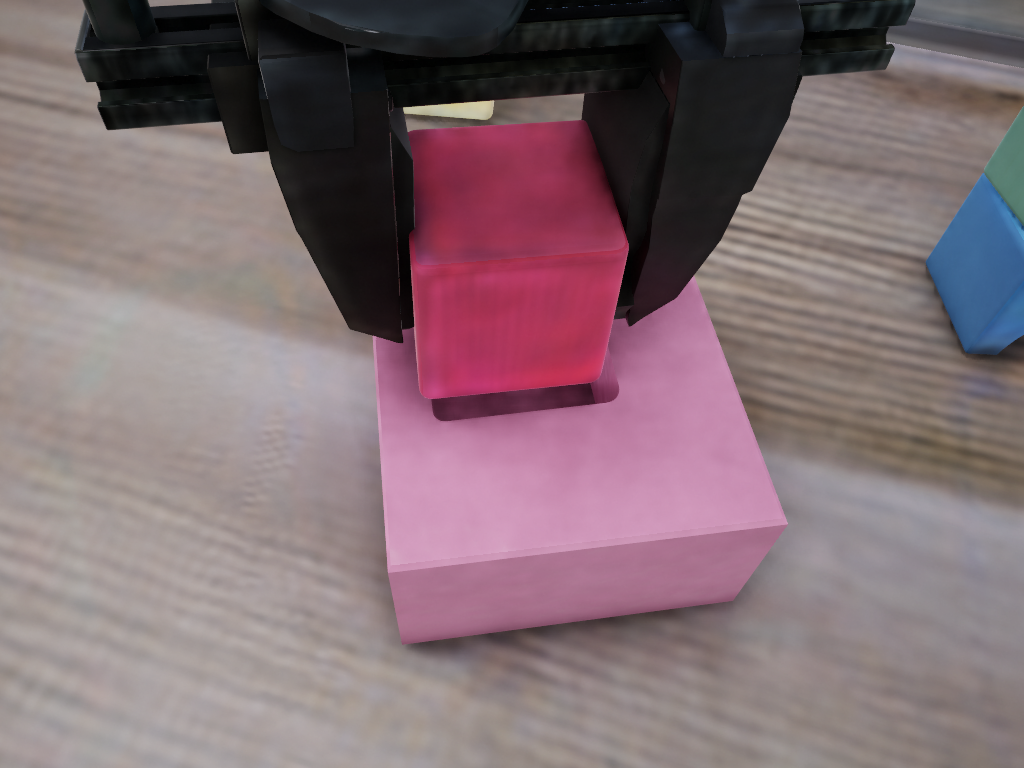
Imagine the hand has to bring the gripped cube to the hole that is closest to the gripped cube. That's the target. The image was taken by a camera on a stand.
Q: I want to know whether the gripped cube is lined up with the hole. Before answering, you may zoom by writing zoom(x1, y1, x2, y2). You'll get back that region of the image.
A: zoom(330, 170, 700, 540)
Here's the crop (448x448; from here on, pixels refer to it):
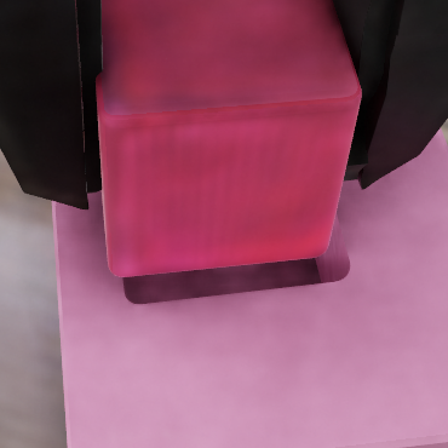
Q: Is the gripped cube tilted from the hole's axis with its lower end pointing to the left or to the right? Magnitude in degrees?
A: Right, 0.2°
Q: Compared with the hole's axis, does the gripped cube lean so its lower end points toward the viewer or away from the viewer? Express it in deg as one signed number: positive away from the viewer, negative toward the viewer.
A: -1.5
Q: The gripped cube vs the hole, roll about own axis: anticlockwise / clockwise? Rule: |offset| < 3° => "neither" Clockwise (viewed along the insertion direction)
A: neither
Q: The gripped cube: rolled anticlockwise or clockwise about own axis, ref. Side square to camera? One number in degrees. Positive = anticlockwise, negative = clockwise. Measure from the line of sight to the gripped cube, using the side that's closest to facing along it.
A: 9.6
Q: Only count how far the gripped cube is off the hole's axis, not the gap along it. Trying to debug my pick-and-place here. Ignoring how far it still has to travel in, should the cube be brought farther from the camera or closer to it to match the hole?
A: Farther
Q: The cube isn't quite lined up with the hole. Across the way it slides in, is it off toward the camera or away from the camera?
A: toward
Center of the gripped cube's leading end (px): [207, 185]
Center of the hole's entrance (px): [224, 200]
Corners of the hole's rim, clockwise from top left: [105, 126], [308, 111], [355, 282], [125, 305]
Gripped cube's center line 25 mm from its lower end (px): [214, 48]
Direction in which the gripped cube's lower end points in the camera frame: [-0.04, 0.60, 0.80]
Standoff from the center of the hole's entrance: 5.5 mm
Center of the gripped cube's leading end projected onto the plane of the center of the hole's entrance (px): [205, 210]
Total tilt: 1.5°
